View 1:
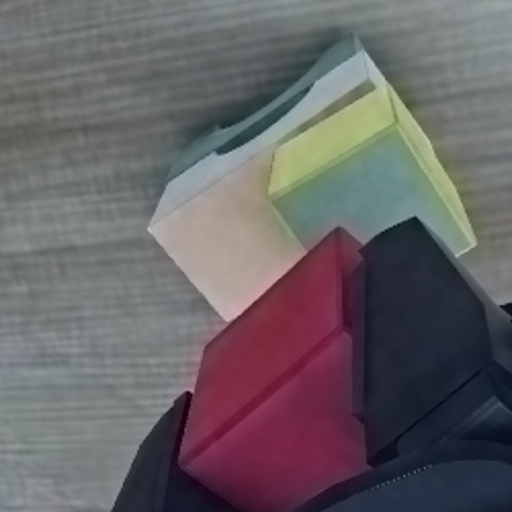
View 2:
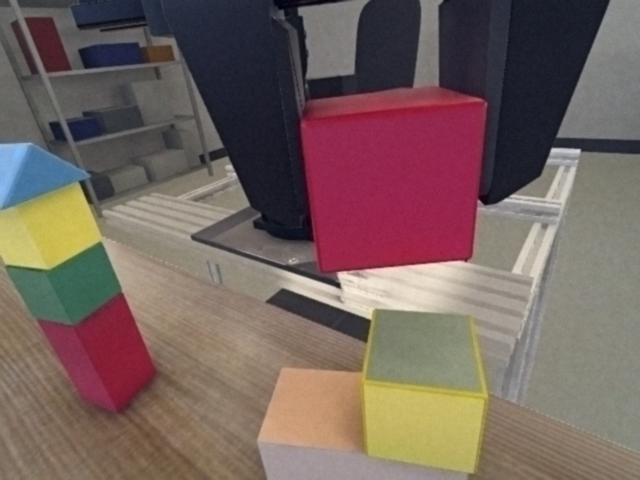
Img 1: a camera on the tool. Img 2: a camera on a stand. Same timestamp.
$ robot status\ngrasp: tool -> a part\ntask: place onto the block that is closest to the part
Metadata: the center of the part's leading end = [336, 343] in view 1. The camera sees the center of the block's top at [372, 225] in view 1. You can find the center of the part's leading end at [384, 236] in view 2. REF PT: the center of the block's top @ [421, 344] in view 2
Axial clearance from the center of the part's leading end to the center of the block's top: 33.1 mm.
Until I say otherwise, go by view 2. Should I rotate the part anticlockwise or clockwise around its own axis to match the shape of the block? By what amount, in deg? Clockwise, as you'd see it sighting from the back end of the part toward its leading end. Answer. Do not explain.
Clockwise, 14°

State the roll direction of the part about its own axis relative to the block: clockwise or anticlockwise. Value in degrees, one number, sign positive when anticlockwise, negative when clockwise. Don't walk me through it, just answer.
14

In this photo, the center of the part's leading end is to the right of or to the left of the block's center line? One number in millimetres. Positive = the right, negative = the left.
-9.2

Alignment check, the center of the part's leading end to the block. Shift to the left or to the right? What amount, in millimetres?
Right, 9.2 mm

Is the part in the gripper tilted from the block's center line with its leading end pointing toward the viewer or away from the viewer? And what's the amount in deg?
0°

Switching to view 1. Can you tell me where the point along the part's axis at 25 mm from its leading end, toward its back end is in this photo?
[339, 441]

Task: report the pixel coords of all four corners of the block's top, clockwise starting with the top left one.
[262, 200], [399, 120], [480, 246], [348, 320]

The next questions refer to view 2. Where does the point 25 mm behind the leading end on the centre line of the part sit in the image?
[380, 125]

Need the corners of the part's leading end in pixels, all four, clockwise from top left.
[318, 218], [433, 206], [473, 261], [318, 275]

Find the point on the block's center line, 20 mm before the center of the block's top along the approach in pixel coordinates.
[423, 282]

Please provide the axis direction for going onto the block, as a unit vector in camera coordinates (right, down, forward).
[0.10, 0.89, 0.45]

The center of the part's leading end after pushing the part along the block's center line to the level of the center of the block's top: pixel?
[386, 344]

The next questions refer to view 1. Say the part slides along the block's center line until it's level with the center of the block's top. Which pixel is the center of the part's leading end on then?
[333, 252]
